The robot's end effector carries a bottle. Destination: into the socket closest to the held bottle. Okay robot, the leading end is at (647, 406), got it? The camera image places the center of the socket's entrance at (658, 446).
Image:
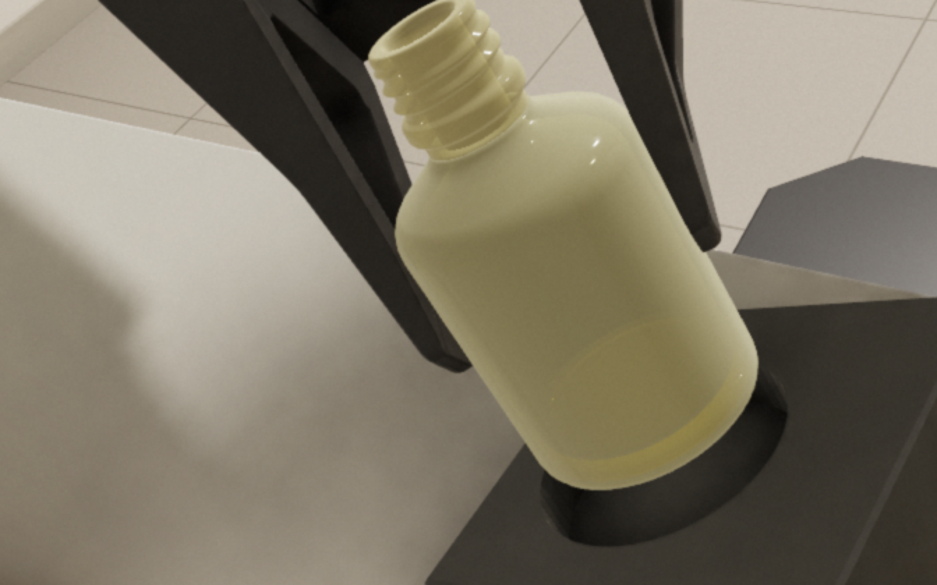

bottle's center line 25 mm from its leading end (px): (578, 292)
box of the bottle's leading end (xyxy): [542, 327, 761, 494]
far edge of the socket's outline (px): (623, 385)
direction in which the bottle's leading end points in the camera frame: [0.50, 0.74, 0.44]
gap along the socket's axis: 6.0 mm
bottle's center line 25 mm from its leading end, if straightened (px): (577, 290)
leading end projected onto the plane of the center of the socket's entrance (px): (663, 433)
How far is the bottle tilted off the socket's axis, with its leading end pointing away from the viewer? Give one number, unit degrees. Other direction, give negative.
2
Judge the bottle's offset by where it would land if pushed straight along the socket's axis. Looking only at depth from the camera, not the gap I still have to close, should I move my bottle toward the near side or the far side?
Toward the near side.
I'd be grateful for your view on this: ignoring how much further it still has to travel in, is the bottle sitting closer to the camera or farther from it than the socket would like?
farther
